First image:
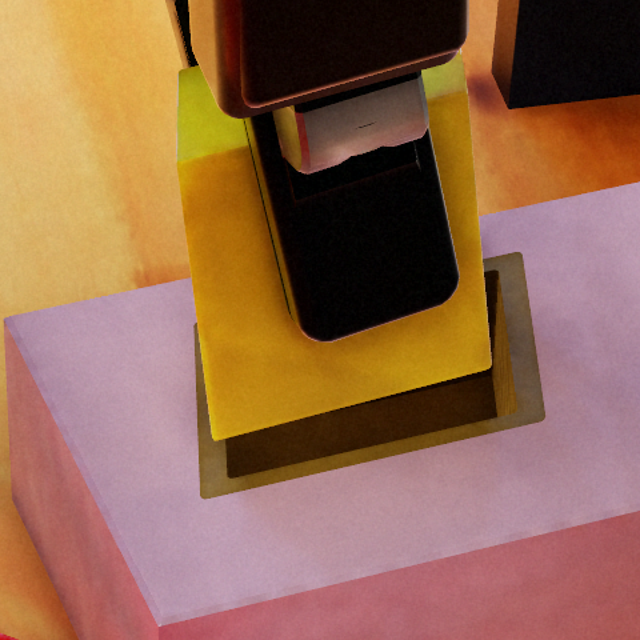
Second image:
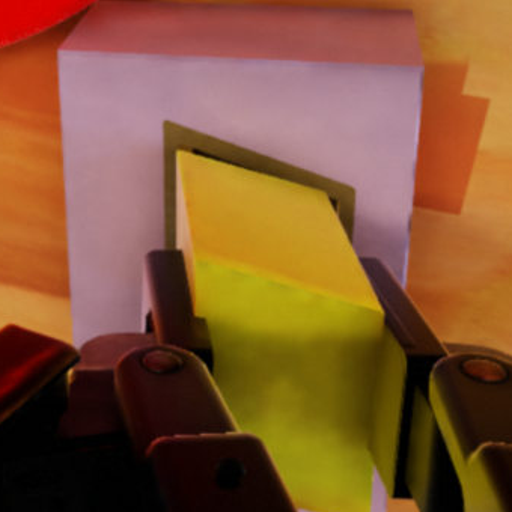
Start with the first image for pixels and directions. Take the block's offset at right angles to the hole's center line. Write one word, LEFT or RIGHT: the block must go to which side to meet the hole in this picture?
RIGHT
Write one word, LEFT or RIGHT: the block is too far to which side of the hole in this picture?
LEFT
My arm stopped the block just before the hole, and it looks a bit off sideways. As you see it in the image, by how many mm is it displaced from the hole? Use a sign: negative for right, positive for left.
+2 mm
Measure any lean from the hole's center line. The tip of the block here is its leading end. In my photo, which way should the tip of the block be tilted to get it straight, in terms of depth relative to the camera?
Away from the camera
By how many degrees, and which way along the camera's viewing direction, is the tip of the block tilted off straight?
11° toward the camera
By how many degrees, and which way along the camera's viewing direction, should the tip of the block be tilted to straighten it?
11° away from the camera
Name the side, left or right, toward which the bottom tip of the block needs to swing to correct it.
left
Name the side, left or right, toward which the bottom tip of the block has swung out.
right
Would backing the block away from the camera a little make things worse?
No
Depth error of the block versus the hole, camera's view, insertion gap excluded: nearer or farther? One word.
nearer
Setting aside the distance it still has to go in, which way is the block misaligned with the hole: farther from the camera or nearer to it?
Nearer
